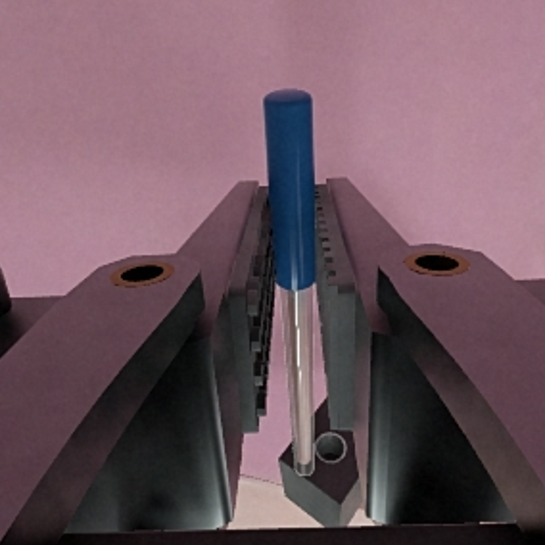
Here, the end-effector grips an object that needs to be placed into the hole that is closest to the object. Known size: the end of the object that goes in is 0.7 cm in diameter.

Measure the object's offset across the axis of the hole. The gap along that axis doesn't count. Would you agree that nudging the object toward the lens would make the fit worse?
Yes

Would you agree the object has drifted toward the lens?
Yes

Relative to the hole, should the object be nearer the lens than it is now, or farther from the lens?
Farther

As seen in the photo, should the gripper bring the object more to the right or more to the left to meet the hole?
It should bring it more to the right.

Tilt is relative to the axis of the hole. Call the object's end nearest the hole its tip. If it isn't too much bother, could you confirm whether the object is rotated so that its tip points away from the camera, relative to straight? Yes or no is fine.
No

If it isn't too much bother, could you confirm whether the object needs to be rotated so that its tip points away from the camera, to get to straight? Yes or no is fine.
Yes
